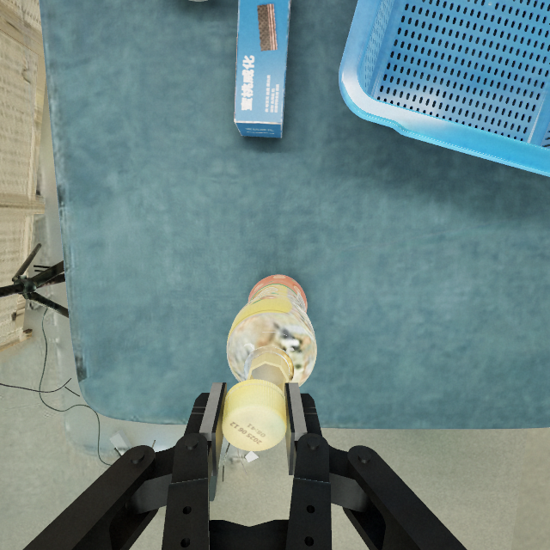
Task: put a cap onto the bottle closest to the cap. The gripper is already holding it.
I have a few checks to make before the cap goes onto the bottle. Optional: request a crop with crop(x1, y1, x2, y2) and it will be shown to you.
crop(190, 330, 330, 470)
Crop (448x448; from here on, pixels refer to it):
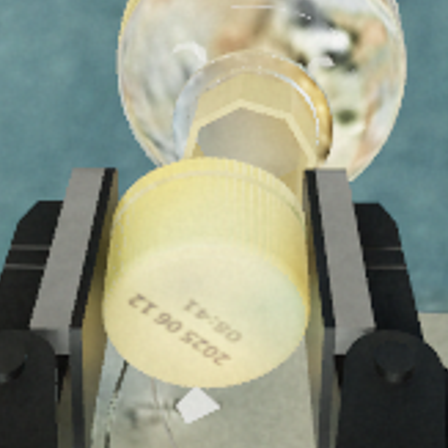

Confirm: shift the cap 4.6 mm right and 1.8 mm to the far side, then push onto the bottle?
Not yet. Tilt the cap's back end 6° left and 16° to the near side, pivoting on its leading end. Then make that move, and guide it straight on.
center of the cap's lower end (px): (209, 231)
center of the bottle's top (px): (247, 164)
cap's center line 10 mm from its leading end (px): (207, 283)
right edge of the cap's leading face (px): (305, 240)
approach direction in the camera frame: [0.04, -0.15, 0.99]
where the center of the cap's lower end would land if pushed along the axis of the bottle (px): (224, 151)
